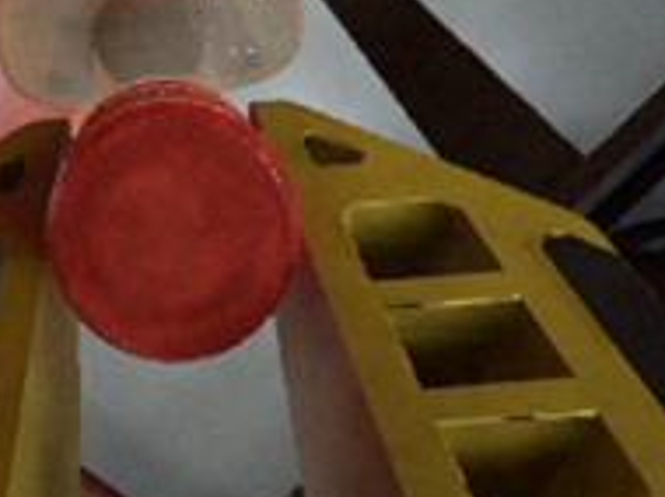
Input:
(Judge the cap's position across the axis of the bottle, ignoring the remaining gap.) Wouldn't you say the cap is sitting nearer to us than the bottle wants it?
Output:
No
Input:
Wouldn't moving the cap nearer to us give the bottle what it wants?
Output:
Yes
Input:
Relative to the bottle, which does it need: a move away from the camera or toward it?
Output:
toward
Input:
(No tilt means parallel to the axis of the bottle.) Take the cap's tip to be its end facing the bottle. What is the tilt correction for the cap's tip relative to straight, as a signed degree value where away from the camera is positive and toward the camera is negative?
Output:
-18.2°
